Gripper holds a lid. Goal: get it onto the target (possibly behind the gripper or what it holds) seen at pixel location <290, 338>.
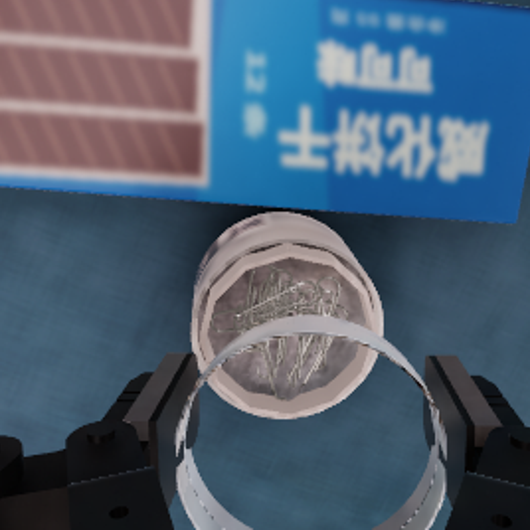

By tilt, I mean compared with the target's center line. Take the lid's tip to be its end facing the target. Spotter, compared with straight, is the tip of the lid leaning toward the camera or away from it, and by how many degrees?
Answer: Away from the camera, 7°
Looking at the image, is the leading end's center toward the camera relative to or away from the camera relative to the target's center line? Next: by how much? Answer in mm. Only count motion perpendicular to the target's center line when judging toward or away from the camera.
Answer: 9 mm away
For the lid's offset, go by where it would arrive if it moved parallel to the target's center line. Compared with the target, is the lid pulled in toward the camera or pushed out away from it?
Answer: Pushed out
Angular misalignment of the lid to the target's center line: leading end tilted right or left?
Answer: Right
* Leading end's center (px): x=309, y=432
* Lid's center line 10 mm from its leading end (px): x=309, y=455
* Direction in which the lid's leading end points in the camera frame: [0.04, -0.15, 0.99]
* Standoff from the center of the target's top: 33 mm
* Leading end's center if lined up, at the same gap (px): x=307, y=399
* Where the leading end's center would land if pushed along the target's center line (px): x=292, y=365
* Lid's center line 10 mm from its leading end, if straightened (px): x=316, y=459
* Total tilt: 10 degrees
